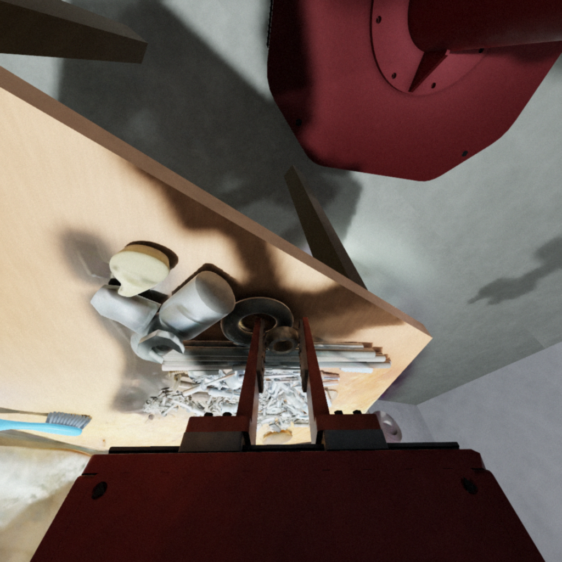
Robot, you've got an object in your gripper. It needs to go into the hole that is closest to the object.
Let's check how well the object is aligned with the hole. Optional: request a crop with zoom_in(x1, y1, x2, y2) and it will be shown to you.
zoom_in(220, 240, 380, 400)
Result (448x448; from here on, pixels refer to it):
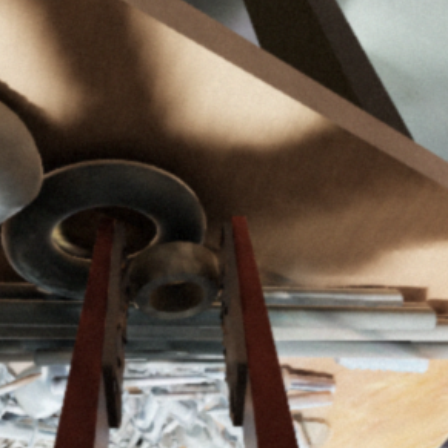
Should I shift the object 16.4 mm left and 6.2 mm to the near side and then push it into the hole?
Yes. It's already straight, so go ahead.
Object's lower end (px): (172, 269)
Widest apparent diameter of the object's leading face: 90 px
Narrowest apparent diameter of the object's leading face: 52 px
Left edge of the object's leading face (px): (128, 273)
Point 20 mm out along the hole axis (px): (109, 320)
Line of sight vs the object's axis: 56°
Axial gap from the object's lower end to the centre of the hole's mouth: 3.4 mm
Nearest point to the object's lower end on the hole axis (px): (106, 261)
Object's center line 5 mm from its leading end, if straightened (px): (175, 285)
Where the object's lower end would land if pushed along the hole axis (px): (171, 258)
